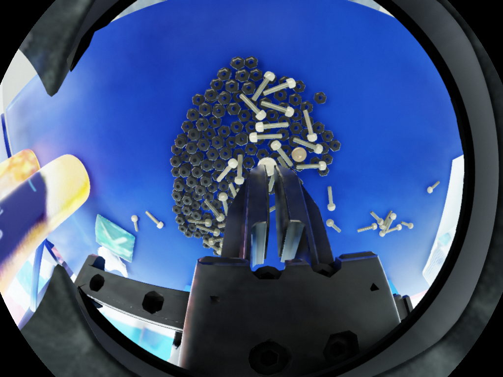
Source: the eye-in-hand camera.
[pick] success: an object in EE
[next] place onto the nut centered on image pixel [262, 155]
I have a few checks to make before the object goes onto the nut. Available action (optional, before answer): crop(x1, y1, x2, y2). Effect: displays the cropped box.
crop(220, 110, 320, 210)
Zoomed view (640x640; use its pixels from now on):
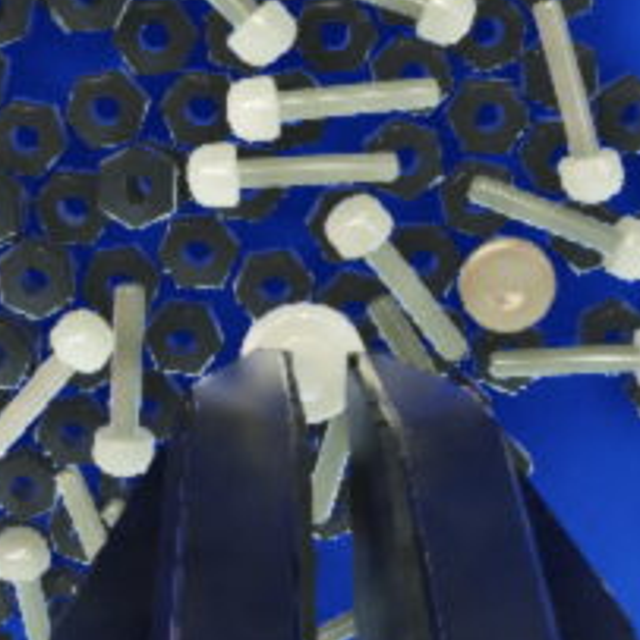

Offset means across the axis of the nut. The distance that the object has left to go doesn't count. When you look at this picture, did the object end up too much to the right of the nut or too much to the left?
right

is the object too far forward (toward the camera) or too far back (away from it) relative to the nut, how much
too far back, 3.2 mm

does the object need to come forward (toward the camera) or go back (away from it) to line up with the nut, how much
forward, 3.2 mm

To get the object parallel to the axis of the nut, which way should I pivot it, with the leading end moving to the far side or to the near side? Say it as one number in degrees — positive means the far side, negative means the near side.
3

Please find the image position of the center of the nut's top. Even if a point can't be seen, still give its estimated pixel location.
x=274, y=290

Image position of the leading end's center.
x=302, y=360

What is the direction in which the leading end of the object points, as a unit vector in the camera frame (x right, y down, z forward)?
[0.01, -0.50, 0.87]

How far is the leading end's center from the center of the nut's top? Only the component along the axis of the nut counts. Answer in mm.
12.7 mm

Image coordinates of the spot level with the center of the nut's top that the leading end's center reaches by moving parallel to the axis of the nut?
x=296, y=318

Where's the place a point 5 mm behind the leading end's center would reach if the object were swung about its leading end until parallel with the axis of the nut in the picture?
x=304, y=379
